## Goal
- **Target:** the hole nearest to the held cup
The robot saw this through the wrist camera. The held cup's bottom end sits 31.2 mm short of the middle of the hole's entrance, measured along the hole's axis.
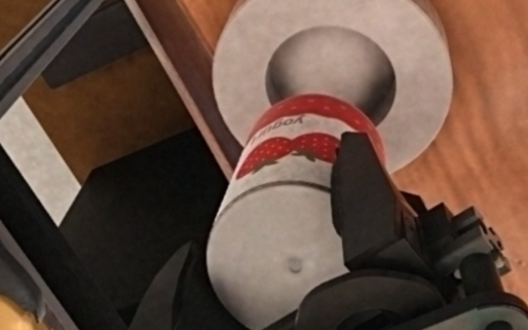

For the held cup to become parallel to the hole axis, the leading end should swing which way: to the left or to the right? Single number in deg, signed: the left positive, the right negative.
+1

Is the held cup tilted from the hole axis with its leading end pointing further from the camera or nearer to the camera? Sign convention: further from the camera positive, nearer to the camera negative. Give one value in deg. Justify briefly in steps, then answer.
Leading end at x=315, y=157
50 mm back along its center line: x=299, y=244
If it were straight, that would be at x=299, y=265
The difference has a component of 20.0 px nearer to the camera
At about 3.1 px/mm, that's 20.0 / 3.1 = 6.5 mm
Its rear end leans asin(6.5 / 50) = 7° that way, so its leading end points further from the camera
=> +7

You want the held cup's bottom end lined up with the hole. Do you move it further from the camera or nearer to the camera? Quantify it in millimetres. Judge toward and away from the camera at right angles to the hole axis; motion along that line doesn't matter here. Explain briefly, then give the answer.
Leading end at x=315, y=157, hole at x=330, y=85
Gap along the axis ≈ 31.2 mm
Pushed straight in, it lands at x=322, y=108
Its miss has a component of 23.6 px further from the camera
Scale that way ≈ 2.52 px/mm
Offset = 23.6 / 2.52 = 9.4 mm
=> 9.4 mm nearer
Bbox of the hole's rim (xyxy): [265, 25, 395, 141]
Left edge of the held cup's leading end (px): x=247, y=146
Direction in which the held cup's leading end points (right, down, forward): [0.13, -0.28, 0.95]
